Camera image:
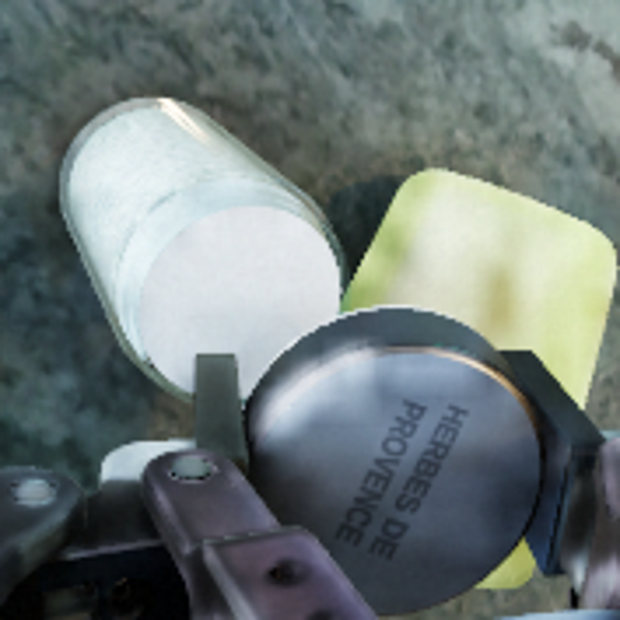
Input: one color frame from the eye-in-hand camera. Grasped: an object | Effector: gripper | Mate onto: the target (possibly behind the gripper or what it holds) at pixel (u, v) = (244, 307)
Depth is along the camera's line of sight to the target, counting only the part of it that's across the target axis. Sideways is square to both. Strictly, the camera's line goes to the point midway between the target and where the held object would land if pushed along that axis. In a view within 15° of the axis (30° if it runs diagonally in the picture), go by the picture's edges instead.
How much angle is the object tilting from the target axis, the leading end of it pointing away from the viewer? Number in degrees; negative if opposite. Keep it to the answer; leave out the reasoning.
11.4
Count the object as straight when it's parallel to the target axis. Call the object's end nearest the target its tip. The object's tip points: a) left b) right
b
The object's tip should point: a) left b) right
a
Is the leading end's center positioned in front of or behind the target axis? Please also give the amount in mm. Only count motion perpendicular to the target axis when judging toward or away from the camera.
behind, 15.3 mm
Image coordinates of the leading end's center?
(381,444)
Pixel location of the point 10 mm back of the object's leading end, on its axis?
(392,476)
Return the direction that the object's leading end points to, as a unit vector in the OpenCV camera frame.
[0.05, -0.27, 0.96]
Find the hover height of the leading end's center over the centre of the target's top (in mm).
33.8 mm
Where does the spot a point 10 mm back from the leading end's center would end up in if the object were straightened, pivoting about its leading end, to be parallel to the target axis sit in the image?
(409,477)
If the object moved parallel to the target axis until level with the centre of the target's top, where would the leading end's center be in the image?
(305,354)
